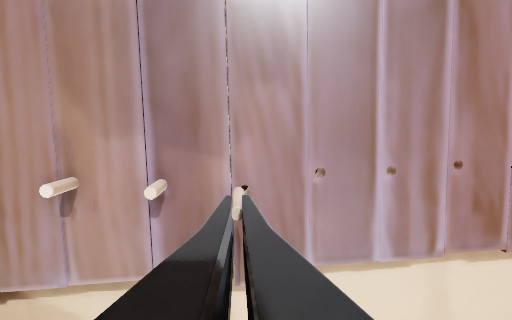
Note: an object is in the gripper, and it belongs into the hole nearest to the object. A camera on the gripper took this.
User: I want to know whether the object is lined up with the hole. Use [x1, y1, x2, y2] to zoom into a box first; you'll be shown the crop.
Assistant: [170, 150, 270, 250]
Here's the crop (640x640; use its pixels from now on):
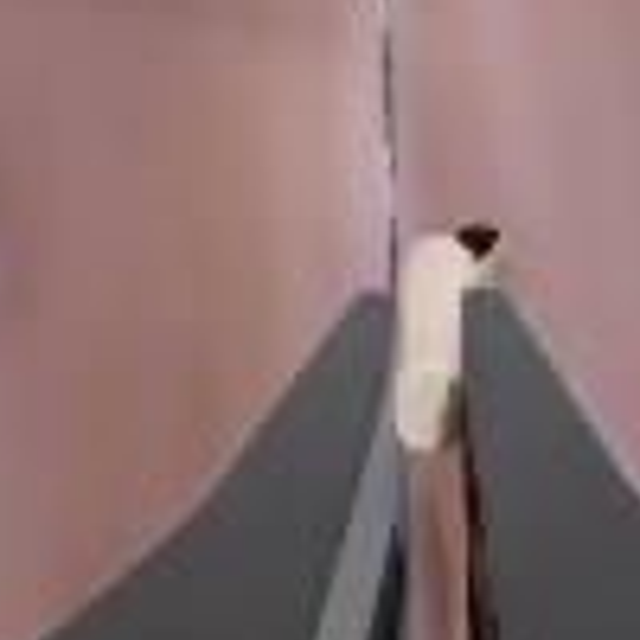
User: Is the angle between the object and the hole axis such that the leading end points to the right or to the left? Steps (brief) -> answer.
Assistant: Leading end at (437, 269)
30 mm back along its center line: (429, 409)
If it were straight, that would be at (459, 375)
The difference has a component of 30.1 px to the left
At about 17.16 px/mm, that's 30.1 / 17.16 = 1.8 mm
Its rear end leans asin(1.8 / 30) = 3° that way, so its leading end points to the right
=> Right
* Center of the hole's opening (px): (477, 259)
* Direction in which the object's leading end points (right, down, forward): [-0.05, -0.16, 0.99]
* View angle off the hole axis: 12°
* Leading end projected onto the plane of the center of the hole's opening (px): (434, 253)
